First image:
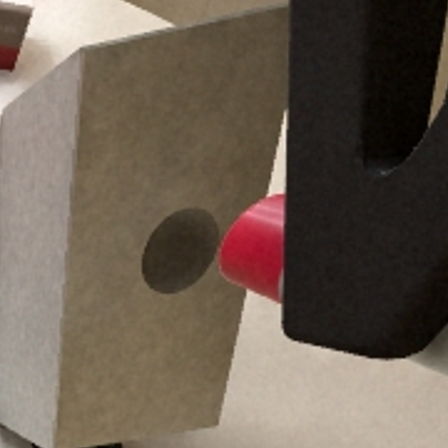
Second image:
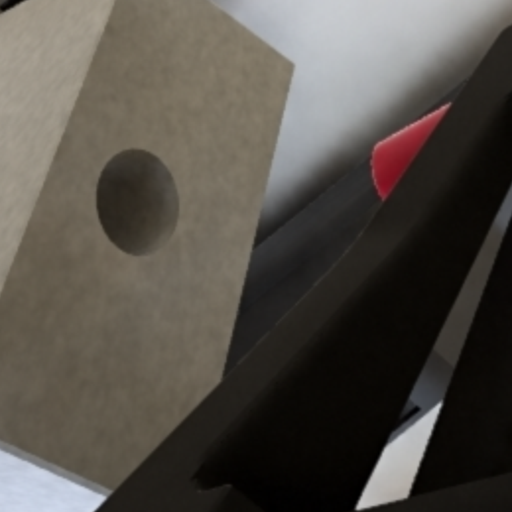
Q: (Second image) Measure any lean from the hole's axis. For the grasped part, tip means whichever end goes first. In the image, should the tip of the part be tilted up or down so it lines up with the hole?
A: up

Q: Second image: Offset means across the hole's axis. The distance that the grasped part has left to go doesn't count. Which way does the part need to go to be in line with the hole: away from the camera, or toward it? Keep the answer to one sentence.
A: It needs to go toward the camera.

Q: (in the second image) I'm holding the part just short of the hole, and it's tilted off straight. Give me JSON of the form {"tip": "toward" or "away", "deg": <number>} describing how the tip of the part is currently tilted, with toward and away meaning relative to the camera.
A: {"tip": "toward", "deg": 10}

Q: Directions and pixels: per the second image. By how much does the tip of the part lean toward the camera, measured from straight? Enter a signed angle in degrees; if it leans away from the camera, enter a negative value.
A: 10°

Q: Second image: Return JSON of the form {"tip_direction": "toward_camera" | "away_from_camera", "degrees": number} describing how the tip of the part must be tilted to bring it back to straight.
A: {"tip_direction": "away_from_camera", "degrees": 10}

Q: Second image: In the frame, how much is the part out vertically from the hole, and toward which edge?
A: 8 mm, toward the bottom edge

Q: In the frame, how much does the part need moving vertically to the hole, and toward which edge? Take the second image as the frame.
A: 8 mm, toward the top edge

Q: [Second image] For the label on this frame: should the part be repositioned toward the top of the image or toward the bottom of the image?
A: Top
